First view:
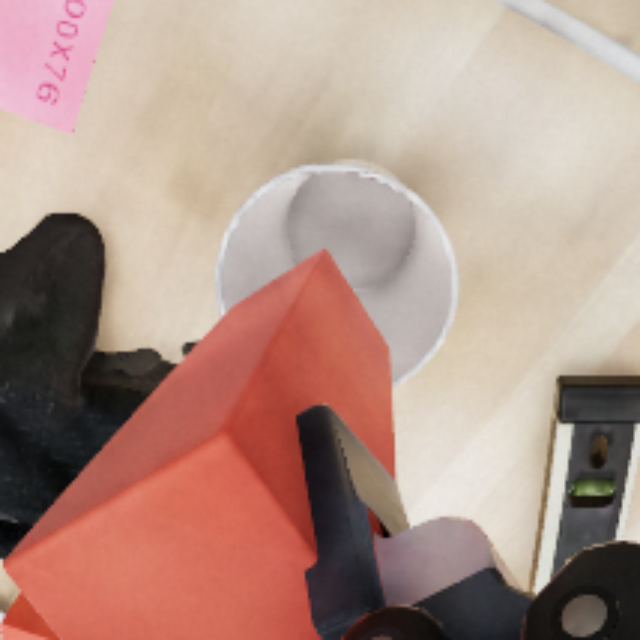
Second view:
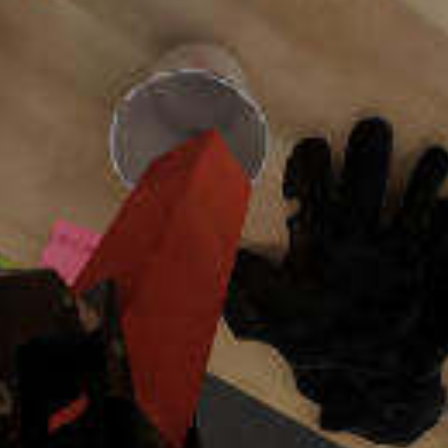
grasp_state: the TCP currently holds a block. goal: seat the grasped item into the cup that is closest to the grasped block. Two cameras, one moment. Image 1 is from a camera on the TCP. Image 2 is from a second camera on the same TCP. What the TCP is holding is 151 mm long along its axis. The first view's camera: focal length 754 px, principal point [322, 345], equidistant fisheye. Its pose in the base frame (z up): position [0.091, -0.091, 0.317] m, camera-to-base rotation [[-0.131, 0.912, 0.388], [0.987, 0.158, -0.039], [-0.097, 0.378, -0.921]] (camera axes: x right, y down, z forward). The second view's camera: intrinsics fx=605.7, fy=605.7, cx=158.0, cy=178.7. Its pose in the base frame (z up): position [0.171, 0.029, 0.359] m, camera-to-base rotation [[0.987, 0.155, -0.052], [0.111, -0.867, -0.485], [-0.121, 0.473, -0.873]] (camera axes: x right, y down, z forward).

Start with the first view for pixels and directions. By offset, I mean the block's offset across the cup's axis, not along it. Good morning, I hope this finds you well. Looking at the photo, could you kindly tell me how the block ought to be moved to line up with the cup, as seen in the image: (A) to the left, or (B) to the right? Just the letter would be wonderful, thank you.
B
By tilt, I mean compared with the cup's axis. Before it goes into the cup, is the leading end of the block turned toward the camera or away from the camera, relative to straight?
away
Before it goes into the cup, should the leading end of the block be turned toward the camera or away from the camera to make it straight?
toward
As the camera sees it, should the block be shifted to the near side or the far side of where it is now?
the near side
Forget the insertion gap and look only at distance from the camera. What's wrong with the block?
Too far from the camera.
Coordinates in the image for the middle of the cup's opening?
[333, 288]
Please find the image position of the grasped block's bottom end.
[309, 328]
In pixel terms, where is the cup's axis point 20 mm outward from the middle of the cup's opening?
[327, 310]
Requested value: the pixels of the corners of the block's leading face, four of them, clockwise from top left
[228, 308], [325, 246], [391, 349], [295, 407]
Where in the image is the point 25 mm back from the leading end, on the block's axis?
[301, 350]
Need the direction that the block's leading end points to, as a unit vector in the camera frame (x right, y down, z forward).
[0.07, -0.25, 0.97]
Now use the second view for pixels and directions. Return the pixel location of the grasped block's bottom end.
[201, 173]
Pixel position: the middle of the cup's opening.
[187, 147]
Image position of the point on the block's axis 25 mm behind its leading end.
[190, 198]
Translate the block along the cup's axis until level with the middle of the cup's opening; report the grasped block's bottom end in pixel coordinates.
[203, 159]
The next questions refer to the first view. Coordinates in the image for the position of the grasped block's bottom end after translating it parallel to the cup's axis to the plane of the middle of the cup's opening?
[315, 311]
